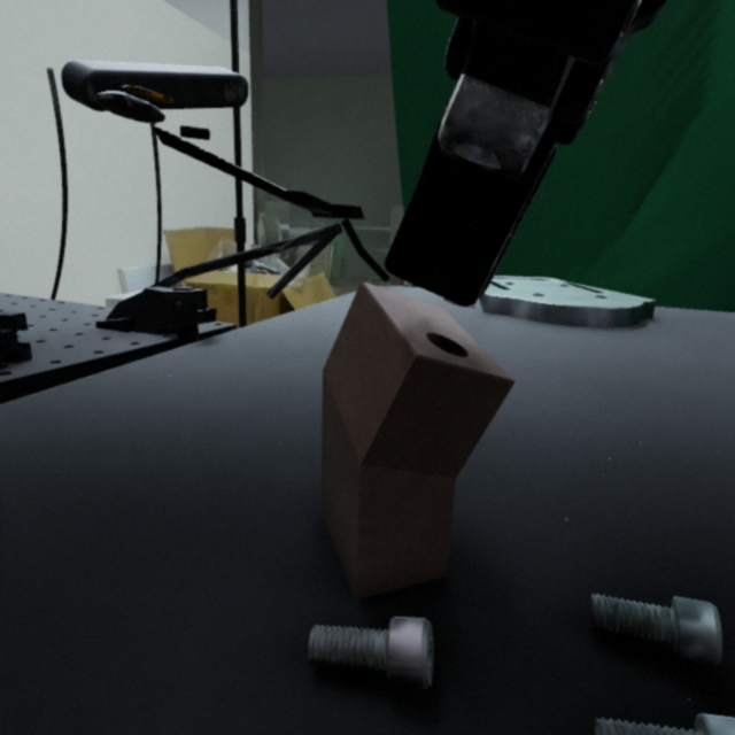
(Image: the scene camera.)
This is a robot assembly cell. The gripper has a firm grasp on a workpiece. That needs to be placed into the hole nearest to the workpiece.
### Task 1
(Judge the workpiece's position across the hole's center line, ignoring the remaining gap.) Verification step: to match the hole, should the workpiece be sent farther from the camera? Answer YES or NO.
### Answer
NO

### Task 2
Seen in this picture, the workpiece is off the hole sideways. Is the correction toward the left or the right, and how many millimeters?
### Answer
Toward the right, 2.0 mm

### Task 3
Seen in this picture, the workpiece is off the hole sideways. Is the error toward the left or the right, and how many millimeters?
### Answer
Toward the left, 2.0 mm

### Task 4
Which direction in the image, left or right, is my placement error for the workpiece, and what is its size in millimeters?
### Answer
Left, 2.0 mm

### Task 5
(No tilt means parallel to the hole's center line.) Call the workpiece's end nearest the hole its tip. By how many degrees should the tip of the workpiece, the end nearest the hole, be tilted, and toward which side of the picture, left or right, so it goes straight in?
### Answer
11° to the left

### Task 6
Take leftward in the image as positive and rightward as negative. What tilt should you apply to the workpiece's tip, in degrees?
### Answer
11°

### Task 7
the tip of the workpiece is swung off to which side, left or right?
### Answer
right
